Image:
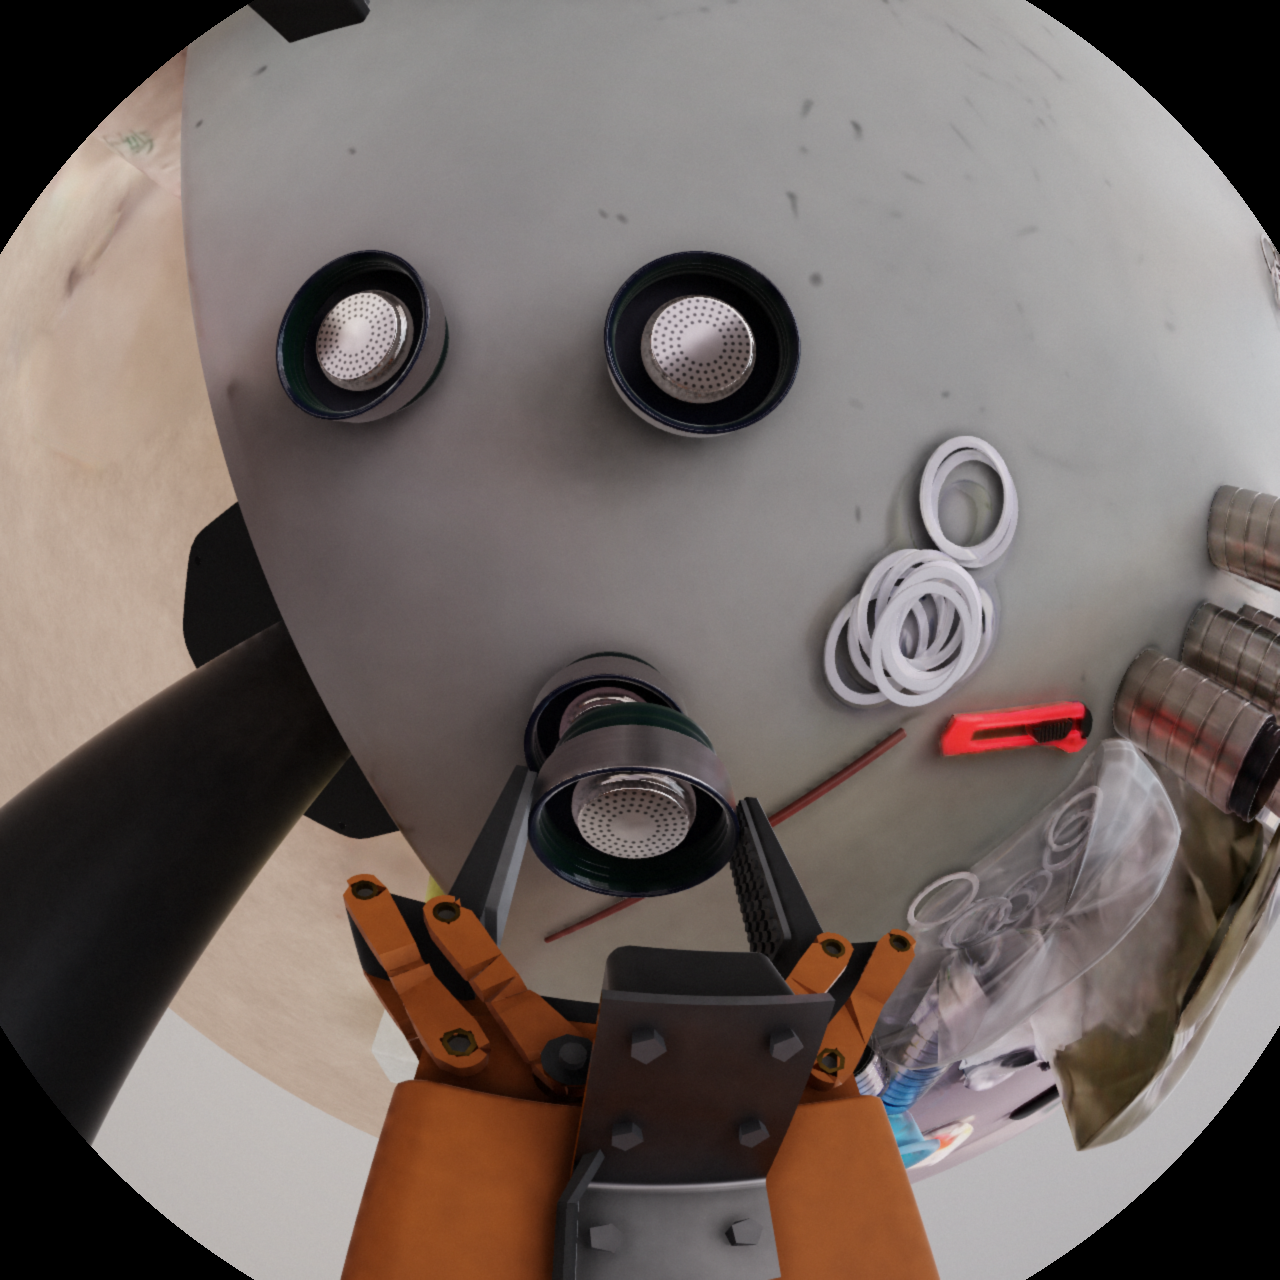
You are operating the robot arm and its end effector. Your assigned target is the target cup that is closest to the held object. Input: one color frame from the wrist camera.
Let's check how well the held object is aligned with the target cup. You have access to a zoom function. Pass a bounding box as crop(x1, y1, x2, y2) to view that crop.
crop(370, 540, 780, 950)
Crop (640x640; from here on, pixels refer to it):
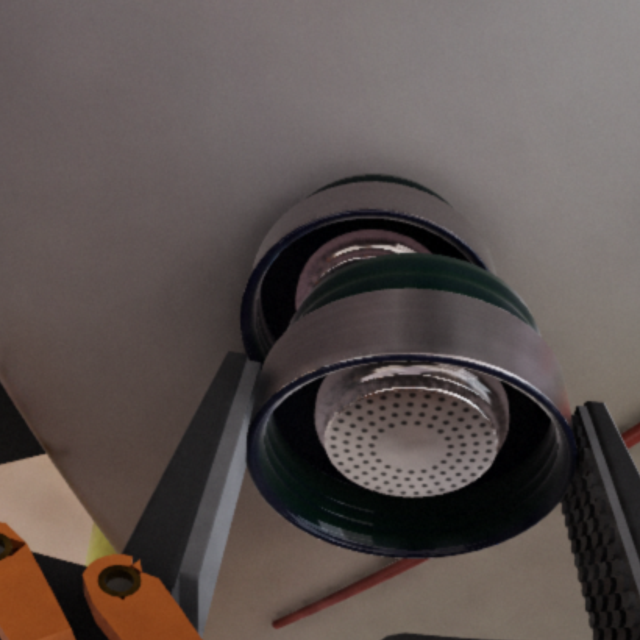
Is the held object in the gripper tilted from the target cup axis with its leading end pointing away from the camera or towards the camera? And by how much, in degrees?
11° towards
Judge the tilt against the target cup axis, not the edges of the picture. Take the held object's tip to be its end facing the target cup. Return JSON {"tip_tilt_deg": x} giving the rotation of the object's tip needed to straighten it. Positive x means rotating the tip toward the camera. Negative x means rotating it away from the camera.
{"tip_tilt_deg": -11}
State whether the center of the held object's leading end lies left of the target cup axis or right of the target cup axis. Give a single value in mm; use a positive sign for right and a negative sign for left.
10
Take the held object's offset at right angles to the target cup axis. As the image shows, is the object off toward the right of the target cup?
Yes
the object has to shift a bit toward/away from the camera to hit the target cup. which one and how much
away, 3 mm
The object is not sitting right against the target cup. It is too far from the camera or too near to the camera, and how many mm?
Too near to the camera, by 3 mm.
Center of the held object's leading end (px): (413, 351)
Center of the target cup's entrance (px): (372, 332)
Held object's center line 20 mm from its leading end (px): (412, 413)
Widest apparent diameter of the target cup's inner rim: 251 px
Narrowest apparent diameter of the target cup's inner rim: 213 px
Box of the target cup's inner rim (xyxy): [246, 216, 497, 430]
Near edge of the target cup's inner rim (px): (371, 215)
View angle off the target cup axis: 32°
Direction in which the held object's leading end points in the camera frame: [0.01, -0.49, 0.87]
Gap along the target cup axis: 14 mm
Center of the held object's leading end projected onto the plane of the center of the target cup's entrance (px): (412, 322)
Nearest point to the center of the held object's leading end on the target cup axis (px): (370, 361)
